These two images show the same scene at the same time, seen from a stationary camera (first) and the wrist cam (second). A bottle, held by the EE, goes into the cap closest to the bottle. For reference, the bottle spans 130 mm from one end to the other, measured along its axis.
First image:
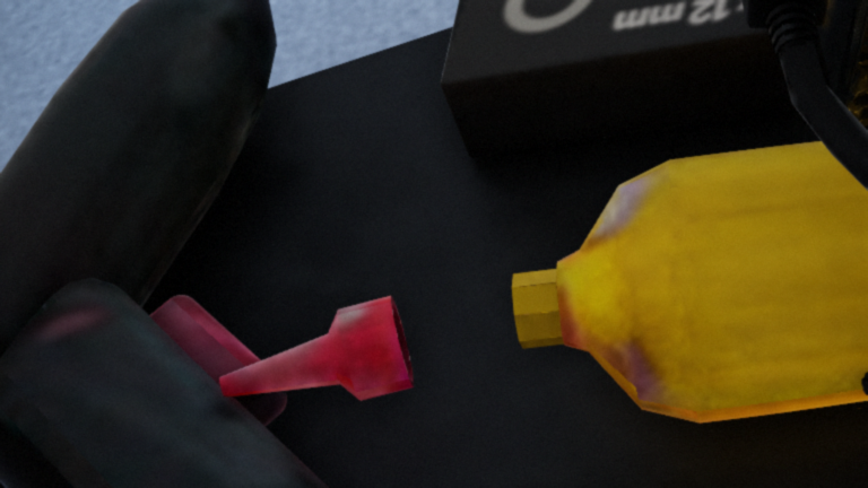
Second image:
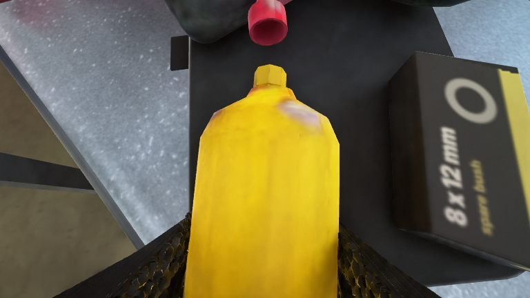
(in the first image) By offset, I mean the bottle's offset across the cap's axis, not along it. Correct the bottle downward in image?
Yes
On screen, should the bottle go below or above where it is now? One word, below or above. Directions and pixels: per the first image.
below
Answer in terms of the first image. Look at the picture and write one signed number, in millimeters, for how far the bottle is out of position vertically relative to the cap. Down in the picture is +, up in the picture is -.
-0.8 mm
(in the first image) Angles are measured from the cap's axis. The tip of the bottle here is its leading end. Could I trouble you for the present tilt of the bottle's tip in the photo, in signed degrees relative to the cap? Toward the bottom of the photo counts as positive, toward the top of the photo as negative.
-6°
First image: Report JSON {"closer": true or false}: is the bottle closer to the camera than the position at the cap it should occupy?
{"closer": true}
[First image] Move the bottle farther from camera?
Yes
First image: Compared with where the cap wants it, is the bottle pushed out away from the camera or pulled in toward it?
Pulled in
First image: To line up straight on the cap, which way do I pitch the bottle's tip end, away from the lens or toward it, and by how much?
Toward the lens, 5°
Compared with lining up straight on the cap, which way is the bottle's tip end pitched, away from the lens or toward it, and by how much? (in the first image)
Away from the lens, 5°
